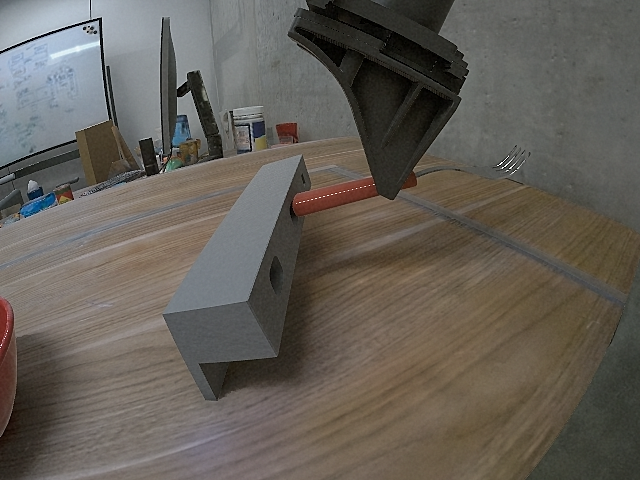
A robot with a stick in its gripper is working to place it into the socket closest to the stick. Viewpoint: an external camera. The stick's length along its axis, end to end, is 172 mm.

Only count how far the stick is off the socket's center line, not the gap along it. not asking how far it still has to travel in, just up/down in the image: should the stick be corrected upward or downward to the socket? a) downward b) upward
a
